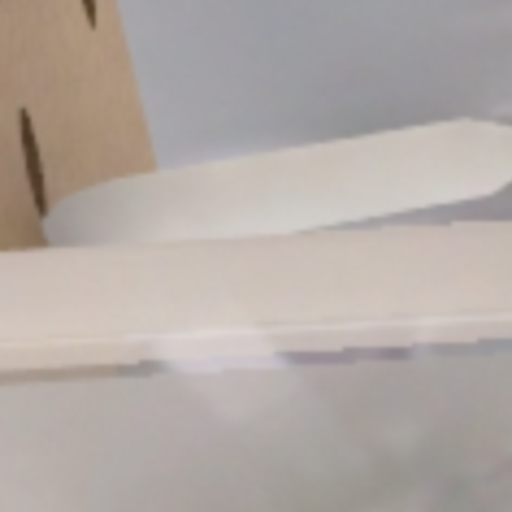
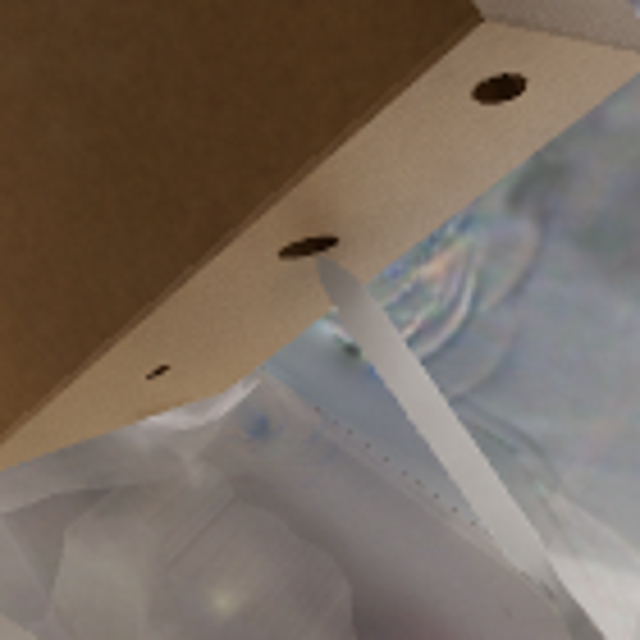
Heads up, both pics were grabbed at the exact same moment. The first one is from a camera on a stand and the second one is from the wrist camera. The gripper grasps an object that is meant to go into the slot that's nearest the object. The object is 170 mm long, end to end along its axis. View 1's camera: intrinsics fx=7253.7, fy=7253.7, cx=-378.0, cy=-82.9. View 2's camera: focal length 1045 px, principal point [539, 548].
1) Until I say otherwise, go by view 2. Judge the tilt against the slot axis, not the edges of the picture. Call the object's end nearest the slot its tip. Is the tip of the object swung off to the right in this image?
No.

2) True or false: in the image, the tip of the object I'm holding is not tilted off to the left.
False

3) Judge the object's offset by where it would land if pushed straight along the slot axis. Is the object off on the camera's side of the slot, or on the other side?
the other side

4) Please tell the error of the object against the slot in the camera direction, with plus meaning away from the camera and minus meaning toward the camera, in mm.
+5 mm

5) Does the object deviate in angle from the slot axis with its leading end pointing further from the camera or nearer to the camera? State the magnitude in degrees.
7 deg further

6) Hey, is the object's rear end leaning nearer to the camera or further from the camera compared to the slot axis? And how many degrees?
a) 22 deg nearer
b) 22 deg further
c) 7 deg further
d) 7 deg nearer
d
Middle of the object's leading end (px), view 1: [45, 235]
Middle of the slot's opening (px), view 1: [33, 162]
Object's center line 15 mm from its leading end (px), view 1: [252, 197]
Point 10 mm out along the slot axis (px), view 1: [172, 157]
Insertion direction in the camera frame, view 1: [-0.95, 0.05, 0.31]
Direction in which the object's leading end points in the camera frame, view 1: [-0.94, 0.18, 0.27]
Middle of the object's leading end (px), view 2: [324, 259]
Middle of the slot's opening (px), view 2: [309, 247]
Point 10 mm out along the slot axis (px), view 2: [374, 350]
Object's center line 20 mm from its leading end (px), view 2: [452, 444]
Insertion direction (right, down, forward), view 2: [-0.52, -0.85, -0.12]
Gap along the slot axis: 0 mm
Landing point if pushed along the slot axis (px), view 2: [322, 255]
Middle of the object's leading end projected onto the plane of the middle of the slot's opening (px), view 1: [40, 235]

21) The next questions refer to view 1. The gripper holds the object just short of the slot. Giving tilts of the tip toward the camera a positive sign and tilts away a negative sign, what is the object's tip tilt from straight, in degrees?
+2°

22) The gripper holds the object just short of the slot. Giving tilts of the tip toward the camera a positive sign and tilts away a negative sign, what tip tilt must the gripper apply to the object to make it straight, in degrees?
-2°

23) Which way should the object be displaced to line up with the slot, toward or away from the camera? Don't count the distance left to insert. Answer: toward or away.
toward

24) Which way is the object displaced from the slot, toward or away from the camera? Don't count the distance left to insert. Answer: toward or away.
away
